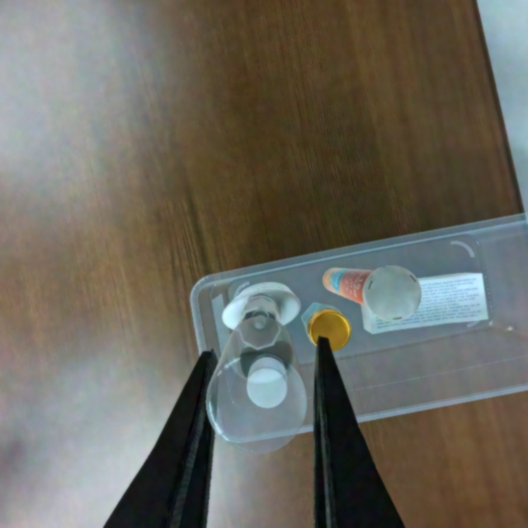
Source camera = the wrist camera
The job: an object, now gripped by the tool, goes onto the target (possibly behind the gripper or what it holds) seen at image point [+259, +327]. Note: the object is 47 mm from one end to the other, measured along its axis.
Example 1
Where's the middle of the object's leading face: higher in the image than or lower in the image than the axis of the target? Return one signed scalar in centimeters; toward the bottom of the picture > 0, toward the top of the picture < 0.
0.29

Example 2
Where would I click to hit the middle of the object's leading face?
(260, 349)

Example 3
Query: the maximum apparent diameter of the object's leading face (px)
67 px

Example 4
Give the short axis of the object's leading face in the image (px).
67 px

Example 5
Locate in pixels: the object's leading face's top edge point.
(260, 316)

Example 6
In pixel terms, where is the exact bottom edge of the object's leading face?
(260, 383)

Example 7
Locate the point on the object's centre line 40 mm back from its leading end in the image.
(257, 393)

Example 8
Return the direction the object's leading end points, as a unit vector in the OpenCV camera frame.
[0.01, 0.00, 1.00]

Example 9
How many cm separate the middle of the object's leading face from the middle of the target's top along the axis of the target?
Unclear when looking along the axis: roughly 1.80 to 3.50 cm. A side view would help.

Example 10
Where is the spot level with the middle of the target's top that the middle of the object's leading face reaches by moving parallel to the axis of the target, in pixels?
(261, 332)

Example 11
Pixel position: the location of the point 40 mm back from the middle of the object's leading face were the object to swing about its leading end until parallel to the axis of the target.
(256, 393)
